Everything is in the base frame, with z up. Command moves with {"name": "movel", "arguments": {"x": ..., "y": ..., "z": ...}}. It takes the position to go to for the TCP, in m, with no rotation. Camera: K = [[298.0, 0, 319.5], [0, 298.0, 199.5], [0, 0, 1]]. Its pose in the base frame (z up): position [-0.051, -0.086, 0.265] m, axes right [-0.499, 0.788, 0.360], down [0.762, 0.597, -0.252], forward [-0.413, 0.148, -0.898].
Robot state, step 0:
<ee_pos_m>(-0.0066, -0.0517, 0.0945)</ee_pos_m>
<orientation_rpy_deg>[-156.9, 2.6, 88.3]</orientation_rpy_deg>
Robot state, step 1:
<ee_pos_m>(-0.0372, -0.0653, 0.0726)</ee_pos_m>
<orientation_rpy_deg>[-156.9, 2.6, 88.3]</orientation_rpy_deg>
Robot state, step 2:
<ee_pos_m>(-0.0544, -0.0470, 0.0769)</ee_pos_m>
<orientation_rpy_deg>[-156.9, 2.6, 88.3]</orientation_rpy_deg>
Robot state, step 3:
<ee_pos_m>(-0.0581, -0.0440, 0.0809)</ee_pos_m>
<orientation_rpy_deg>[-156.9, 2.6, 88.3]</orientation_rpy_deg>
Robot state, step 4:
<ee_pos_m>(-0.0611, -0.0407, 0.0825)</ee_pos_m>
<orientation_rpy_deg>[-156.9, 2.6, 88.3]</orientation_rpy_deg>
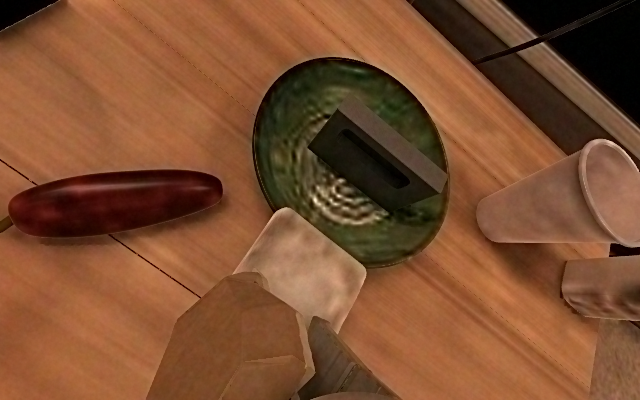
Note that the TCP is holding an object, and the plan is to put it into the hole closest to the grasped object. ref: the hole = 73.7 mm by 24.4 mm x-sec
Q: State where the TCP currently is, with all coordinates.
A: (-0.0611, -0.0407, 0.0825)
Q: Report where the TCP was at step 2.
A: (-0.0544, -0.0470, 0.0769)
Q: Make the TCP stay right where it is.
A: {"name": "movel", "arguments": {"x": -0.0611, "y": -0.0407, "z": 0.0825}}
